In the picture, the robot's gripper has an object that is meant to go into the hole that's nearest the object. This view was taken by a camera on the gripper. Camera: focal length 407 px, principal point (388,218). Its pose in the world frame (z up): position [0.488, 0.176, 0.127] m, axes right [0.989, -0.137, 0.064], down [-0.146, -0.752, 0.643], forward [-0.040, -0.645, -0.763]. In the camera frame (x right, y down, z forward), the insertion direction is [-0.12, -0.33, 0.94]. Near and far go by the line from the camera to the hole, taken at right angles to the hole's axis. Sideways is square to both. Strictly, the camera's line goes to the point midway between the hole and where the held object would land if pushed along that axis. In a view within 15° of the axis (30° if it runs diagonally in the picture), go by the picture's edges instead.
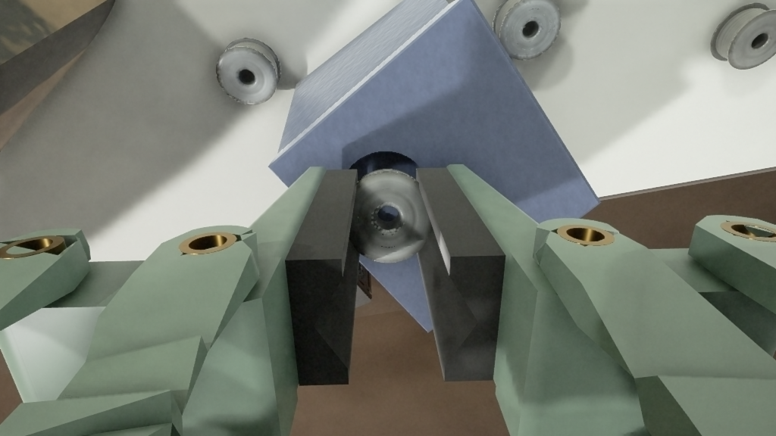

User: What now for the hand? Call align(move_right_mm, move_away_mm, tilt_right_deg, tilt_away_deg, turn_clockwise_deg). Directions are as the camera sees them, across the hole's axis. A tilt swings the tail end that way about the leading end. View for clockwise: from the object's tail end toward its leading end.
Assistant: align(0.7, -1.8, 2, 11, 0)
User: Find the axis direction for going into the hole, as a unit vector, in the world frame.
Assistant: [-0.11, -0.34, -0.93]
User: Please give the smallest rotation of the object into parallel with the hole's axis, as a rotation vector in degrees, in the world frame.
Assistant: [10, 4, -3]
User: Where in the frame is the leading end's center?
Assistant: (387,210)
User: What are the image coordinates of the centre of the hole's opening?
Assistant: (384,196)
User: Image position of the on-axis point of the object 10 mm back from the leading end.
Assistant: (388,217)
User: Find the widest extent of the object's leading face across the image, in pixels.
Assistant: 84
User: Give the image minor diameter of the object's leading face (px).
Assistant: 82
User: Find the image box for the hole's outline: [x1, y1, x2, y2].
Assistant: [339, 151, 428, 237]
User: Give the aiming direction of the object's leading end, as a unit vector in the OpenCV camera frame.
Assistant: [-0.02, -0.17, 0.98]
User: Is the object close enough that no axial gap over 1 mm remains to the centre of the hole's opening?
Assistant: no
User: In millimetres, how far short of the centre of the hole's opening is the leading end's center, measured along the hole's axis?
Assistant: 7.1 mm
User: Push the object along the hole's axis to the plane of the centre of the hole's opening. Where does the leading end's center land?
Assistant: (384,202)
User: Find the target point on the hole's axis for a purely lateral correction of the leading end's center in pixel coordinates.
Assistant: (387,203)
